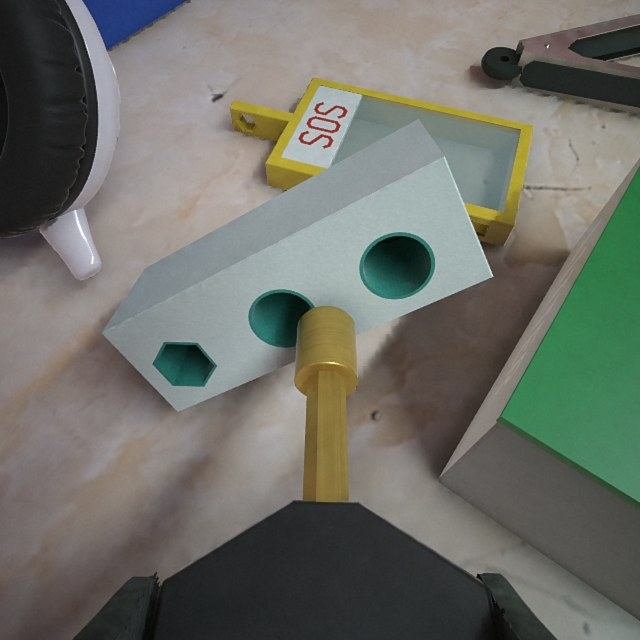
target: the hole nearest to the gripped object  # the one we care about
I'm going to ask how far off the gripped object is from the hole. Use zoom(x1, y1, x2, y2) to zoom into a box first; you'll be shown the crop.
zoom(170, 170, 500, 500)
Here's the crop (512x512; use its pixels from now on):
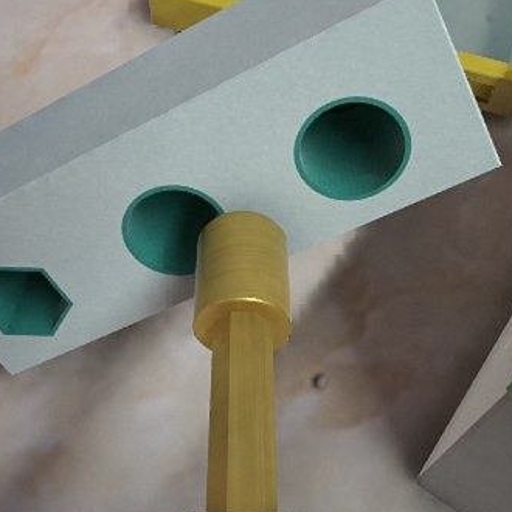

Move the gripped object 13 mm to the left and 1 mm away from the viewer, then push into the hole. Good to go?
No. Tilt the gripped object's back end 12° toward the viewer, pivoting on its leading end. Then make that move, and slide it straight in.

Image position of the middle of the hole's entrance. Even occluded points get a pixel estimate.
[175, 232]

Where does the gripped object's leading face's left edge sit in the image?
[200, 234]

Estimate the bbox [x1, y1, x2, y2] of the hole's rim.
[126, 190, 224, 271]

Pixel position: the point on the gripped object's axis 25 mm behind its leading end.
[242, 344]

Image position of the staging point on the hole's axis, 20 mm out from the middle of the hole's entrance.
[166, 296]

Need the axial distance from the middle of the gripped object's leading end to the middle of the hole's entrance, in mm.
2

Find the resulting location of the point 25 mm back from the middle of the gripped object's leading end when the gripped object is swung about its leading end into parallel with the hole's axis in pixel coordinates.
[241, 322]

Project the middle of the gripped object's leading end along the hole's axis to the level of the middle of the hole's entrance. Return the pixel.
[242, 231]
